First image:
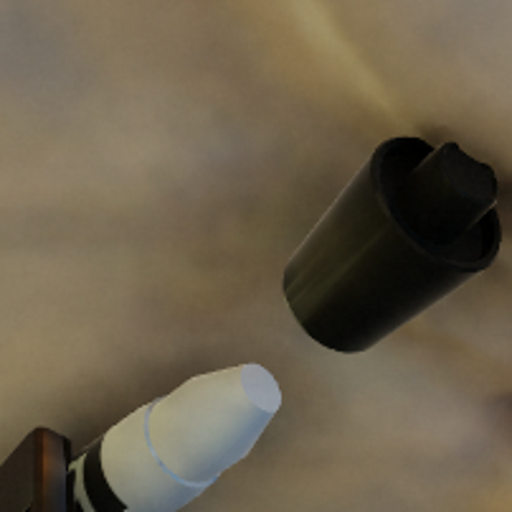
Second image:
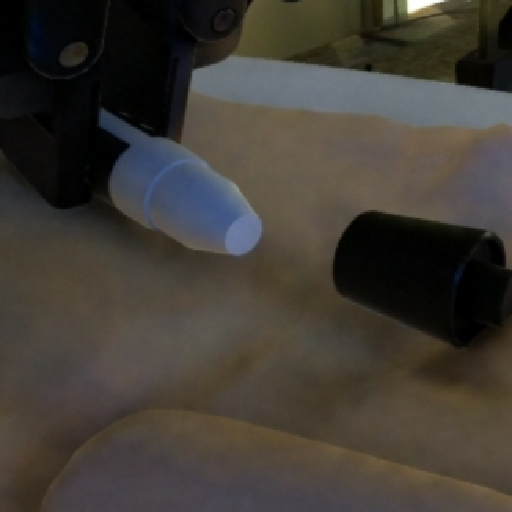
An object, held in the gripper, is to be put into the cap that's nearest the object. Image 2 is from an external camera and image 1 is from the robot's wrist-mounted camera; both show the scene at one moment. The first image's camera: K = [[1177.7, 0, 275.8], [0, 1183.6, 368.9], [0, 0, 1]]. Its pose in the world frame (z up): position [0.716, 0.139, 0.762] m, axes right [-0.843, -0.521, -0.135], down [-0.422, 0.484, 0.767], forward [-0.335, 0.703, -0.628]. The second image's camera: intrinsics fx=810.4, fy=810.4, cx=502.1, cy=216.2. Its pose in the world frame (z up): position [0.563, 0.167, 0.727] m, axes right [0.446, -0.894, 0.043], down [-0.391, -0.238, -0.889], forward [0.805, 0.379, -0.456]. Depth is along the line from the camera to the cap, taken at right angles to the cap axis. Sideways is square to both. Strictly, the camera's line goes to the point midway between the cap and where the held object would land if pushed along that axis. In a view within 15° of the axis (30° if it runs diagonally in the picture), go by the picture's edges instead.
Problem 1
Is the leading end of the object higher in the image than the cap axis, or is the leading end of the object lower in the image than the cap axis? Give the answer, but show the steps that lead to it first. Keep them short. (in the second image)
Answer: Leading end at (243, 235), cap at (360, 255)
Gap along the axis ≈ 23.2 mm
Pushed straight in, it lands at (350, 268)
Its miss has a component of 15.0 px toward the bottom of the picture
Scale that way ≈ 5.94 px/mm
Offset = 15.0 / 5.94 = 2.5 mm
=> Lower
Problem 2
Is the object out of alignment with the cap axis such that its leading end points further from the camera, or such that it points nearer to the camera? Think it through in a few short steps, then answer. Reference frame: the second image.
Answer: Leading end at (243, 235)
30 mm back along its center line: (145, 174)
If it were straight, that would be at (124, 198)
The difference has a component of 10.2 px further from the camera
At about 4.07 px/mm, that's 10.2 / 4.07 = 2.5 mm
Its back end leans asin(2.5 / 30) = 5° that way, so its leading end points nearer to the camera
=> Nearer
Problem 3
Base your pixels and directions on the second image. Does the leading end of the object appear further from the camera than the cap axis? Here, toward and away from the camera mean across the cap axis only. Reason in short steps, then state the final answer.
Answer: The second image: leading end at (243, 235), cap at (360, 255)
The first image: leading end at (261, 387), cap at (331, 302)
Let g be the gap along the axis, d the offset away from the second image's camera, and s the offset downward in the second image
s ≈ 2.5 mm
In the second image it looks 20.7 mm out along the axis: 0.85 g - 0.52 d + 0.01 s = 20.7
In the first image it looks 2.0 mm across the axis (down is positive): -0.99 d + 0.14 s = 2.0
Solving: g = 23.3 mm, d = -1.7 mm
=> No
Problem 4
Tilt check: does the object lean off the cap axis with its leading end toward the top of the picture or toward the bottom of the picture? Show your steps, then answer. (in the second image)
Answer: Leading end at (243, 235)
30 mm back along its center line: (145, 174)
If it were straight, that would be at (124, 198)
The difference has a component of 28.6 px toward the top of the picture
At about 5.16 px/mm, that's 28.6 / 5.16 = 5.5 mm
Its back end leans asin(5.5 / 30) = 11° that way, so its leading end points toward the bottom of the picture
=> Down
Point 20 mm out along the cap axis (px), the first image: (254, 374)
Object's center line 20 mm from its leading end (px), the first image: (176, 446)
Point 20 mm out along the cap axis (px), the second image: (268, 227)
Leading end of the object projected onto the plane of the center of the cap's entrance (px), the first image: (350, 305)
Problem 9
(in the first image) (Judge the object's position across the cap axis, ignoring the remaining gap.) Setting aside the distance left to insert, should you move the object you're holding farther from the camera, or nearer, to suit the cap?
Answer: Nearer
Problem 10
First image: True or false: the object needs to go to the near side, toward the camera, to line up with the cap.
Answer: True
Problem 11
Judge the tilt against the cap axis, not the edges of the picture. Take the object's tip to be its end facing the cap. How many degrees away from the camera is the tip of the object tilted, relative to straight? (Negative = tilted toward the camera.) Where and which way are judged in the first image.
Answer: 10°
